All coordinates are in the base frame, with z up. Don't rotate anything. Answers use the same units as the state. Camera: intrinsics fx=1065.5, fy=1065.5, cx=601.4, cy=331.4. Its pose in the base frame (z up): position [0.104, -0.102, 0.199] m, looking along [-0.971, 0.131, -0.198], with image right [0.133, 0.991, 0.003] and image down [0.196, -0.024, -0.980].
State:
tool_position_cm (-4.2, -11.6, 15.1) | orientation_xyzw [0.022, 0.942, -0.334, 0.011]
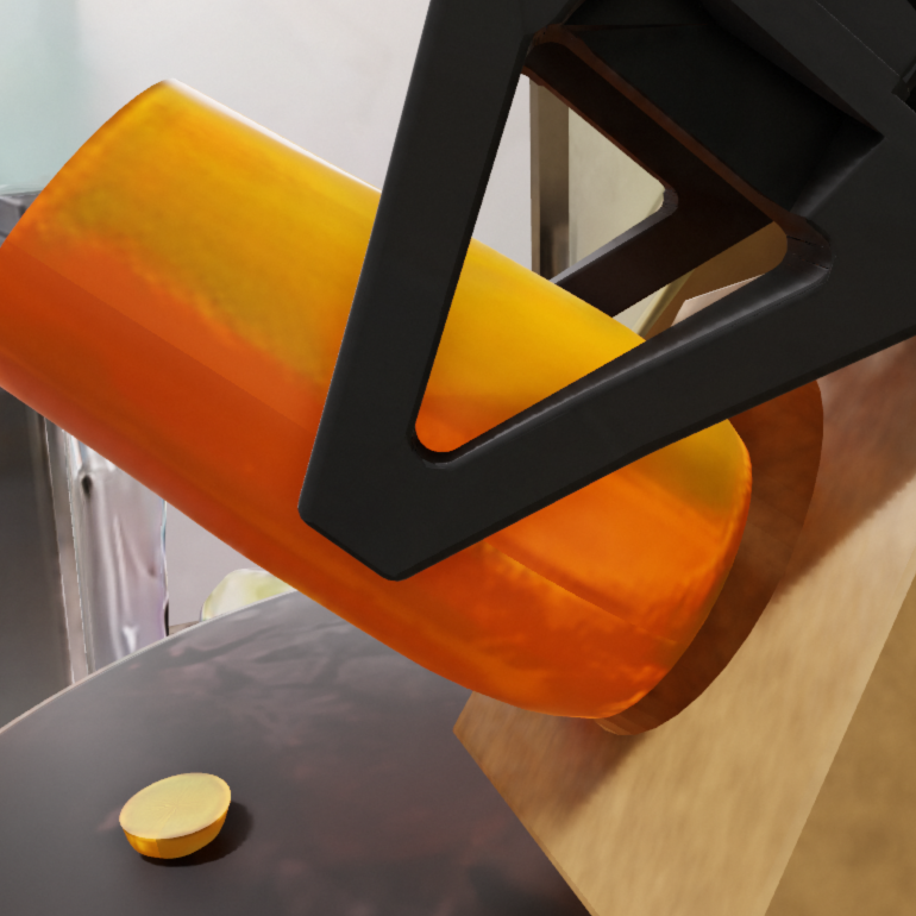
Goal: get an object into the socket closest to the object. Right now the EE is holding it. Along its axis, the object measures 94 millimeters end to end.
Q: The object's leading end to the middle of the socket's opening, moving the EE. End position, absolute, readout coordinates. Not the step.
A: (-3.9, -11.1, 15.7)
